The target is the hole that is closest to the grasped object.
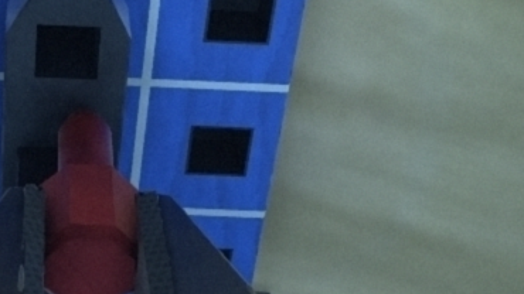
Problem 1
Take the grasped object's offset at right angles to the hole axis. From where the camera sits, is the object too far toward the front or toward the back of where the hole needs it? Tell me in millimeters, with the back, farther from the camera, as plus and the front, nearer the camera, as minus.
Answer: +9.3 mm
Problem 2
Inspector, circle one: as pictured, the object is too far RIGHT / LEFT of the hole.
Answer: Right
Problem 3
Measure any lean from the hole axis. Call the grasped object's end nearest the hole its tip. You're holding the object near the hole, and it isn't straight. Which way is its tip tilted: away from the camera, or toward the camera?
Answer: away
